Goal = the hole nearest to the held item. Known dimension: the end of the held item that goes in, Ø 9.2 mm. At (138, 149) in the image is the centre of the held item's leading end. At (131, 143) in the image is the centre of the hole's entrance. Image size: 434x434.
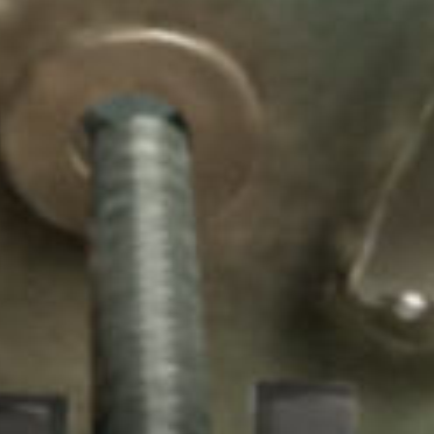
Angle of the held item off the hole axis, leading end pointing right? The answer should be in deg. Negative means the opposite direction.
1
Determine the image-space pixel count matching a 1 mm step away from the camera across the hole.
8.9
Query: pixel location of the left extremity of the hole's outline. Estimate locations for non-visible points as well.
(69, 148)
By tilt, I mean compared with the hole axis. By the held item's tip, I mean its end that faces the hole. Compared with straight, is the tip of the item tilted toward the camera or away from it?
The tip is tilted 5° toward the camera.
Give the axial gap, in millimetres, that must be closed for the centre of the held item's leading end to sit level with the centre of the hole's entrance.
3.3 mm
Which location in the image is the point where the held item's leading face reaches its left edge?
(86, 152)
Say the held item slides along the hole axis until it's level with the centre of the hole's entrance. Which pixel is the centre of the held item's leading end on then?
(136, 127)
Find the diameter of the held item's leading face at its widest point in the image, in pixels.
101 px
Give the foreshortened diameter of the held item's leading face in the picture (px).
75 px
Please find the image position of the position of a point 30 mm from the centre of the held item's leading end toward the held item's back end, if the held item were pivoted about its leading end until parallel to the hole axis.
(158, 384)
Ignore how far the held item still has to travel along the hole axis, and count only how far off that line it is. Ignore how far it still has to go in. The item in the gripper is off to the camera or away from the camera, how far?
To the camera, 1.7 mm.
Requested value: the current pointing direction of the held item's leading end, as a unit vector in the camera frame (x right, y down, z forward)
[-0.05, -0.68, 0.73]
